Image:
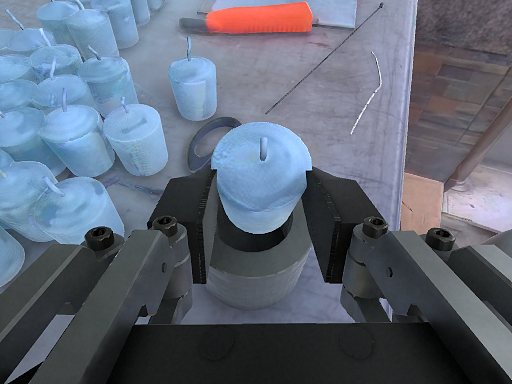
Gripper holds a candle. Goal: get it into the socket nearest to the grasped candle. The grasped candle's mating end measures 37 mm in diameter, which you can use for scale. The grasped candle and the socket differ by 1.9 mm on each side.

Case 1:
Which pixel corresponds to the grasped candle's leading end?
(257, 202)
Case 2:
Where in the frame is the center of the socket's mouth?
(252, 214)
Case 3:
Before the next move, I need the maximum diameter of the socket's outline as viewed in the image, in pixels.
83 px
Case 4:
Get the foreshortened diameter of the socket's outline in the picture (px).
71 px
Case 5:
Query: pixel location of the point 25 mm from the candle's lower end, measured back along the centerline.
(260, 180)
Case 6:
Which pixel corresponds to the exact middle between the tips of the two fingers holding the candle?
(259, 168)
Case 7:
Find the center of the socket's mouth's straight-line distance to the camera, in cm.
15.4 cm
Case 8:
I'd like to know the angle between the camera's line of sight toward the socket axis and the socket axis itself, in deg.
31°
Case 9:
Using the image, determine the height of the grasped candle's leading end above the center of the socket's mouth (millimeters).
4.1 mm
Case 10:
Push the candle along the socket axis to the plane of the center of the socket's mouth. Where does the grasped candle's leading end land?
(257, 206)
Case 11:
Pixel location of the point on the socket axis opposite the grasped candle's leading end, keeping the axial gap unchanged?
(252, 209)
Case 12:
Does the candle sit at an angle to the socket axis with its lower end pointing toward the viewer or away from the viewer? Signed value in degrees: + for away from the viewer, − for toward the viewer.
+12
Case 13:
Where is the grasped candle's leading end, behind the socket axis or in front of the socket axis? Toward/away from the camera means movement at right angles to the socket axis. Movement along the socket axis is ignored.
behind
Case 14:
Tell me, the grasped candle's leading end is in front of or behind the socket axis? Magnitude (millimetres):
behind, 4.6 mm
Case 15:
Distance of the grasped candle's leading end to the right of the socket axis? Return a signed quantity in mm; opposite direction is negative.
+2.6
